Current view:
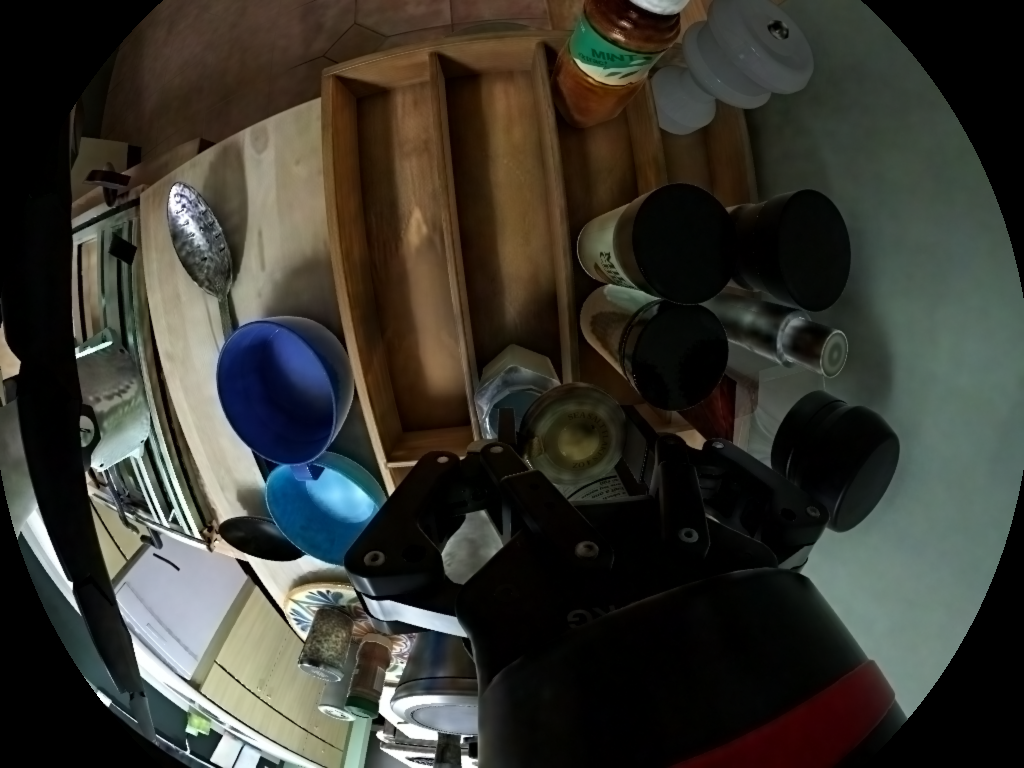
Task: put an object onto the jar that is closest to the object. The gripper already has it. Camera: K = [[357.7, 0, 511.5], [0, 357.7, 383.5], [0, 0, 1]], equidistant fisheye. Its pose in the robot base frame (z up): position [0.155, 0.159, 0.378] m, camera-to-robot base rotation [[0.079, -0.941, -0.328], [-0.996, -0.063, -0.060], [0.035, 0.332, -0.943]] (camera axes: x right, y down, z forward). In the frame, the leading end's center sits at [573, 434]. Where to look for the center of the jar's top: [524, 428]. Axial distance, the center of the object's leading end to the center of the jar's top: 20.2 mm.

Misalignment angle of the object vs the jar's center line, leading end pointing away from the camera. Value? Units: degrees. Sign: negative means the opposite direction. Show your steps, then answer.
If it were straight, the object would be seen about 30° from end-on
It's seen about 27° from end-on
Its back end leans 30 - 27 = 3° towards the camera, so its leading end points away from the camera
Answer: 3

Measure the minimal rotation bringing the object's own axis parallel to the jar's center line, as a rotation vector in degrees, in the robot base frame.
[0, -4, 0]

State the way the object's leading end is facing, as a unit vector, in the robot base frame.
[-0.06, 0.00, -1.00]

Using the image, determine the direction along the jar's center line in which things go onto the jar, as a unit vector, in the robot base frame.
[0.00, 0.00, -1.00]

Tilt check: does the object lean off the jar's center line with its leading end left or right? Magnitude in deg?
left, 1 degree

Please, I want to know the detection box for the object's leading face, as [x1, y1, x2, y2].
[518, 382, 625, 481]

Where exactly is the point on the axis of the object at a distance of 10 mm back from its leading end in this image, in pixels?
[577, 444]

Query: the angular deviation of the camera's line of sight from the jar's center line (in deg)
27 degrees

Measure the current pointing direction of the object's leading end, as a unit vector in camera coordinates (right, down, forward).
[-0.04, -0.27, 0.96]

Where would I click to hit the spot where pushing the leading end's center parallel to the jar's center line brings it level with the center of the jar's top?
[565, 416]

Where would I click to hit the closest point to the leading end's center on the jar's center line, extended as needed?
[527, 448]
